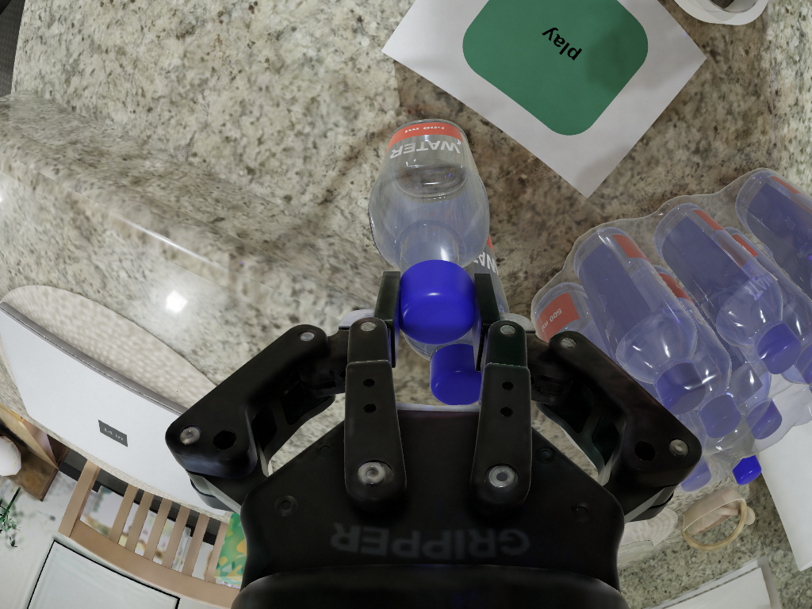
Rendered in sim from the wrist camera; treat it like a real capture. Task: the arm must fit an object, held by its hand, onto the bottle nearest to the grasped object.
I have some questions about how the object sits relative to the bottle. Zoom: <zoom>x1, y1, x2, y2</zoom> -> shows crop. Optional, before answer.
<zoom>380, 220, 520, 360</zoom>
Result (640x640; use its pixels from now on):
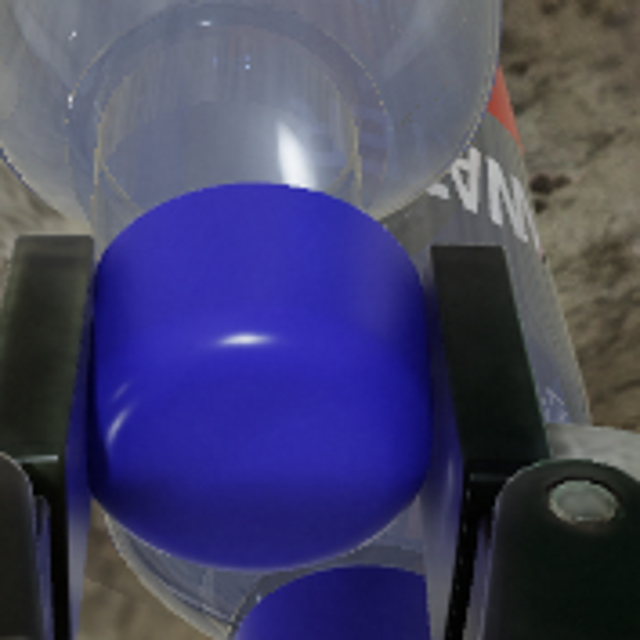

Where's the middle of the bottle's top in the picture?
x=226, y=223

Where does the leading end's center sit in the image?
x=255, y=316

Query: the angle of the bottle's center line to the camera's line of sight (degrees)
32°

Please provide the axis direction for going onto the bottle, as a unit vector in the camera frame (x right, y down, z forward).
[0.05, -0.60, 0.80]

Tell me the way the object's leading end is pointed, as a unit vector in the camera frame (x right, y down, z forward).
[0.05, -0.69, 0.73]

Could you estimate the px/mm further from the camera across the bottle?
9.2

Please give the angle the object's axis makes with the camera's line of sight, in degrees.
41°

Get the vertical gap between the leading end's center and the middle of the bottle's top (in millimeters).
6.5 mm

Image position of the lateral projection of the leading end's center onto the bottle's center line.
x=226, y=262

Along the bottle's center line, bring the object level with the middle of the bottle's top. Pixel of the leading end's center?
x=254, y=276

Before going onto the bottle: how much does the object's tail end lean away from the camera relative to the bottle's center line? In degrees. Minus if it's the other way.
6

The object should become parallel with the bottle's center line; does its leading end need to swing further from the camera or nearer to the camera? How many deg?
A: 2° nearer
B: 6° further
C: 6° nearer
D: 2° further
B

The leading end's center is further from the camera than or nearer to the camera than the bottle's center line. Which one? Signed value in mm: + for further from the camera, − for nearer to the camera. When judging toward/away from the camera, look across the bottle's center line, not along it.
5.9

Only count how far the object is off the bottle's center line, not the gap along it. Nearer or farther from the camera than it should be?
farther

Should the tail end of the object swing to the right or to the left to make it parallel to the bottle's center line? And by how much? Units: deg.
0°
